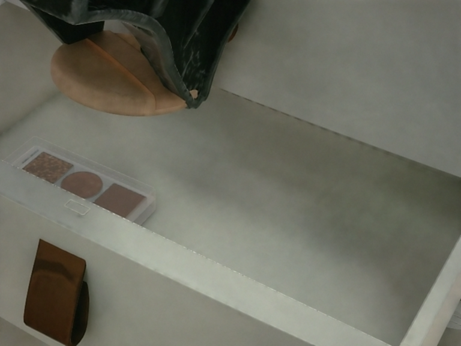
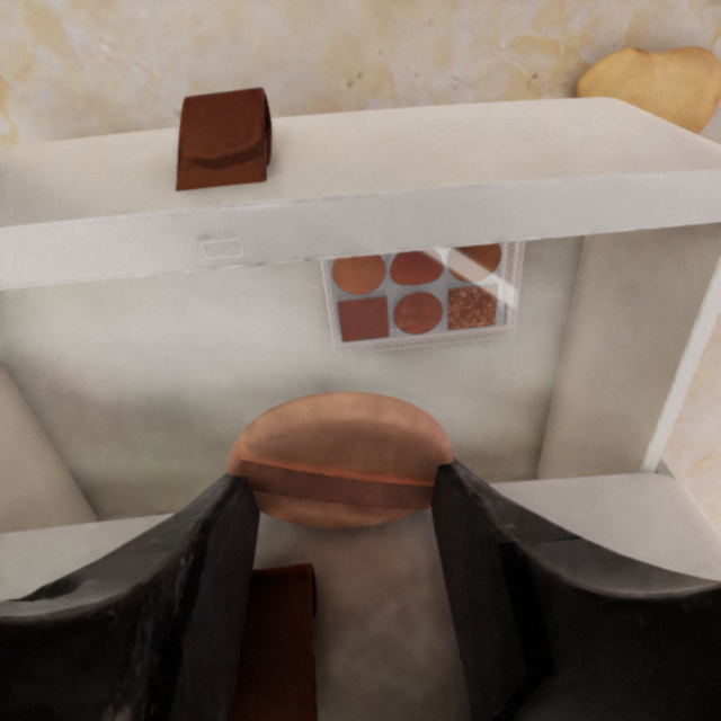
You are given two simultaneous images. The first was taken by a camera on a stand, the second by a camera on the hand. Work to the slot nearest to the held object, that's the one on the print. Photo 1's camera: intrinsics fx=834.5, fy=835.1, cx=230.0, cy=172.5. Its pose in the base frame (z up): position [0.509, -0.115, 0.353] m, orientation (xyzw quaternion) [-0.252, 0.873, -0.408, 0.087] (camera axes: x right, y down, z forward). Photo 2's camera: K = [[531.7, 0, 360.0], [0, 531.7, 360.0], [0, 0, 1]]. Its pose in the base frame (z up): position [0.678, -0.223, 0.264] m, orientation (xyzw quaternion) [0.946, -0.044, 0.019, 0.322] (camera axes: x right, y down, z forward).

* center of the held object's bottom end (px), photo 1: (125, 82)
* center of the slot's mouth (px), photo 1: (156, 137)
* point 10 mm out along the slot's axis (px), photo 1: (156, 116)
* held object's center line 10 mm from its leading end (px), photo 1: (128, 59)
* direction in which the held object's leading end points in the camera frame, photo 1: [-0.17, 0.83, 0.52]
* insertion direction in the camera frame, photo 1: [-0.05, 0.76, 0.65]
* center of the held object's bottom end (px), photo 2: (343, 453)
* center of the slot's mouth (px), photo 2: (263, 406)
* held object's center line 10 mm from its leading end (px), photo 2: (344, 487)
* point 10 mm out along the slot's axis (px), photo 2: (259, 432)
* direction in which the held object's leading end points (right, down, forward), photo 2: [-0.05, -0.75, 0.66]
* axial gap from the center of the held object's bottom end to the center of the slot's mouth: 11.8 mm
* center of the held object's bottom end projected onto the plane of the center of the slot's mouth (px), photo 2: (341, 423)
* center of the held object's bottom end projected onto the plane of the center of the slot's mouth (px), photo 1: (126, 107)
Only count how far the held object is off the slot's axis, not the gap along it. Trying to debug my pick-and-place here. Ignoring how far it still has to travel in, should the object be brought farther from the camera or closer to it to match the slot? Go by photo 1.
Closer
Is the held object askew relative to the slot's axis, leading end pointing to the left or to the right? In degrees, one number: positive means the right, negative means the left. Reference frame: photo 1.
-7
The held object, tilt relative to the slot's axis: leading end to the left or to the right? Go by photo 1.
left
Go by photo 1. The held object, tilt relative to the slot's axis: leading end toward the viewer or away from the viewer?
toward
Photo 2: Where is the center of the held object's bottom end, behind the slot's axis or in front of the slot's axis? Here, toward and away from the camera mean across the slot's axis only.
behind
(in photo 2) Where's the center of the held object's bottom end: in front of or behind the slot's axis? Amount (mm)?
behind, 5.8 mm
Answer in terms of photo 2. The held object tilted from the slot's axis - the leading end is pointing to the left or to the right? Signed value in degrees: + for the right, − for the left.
0
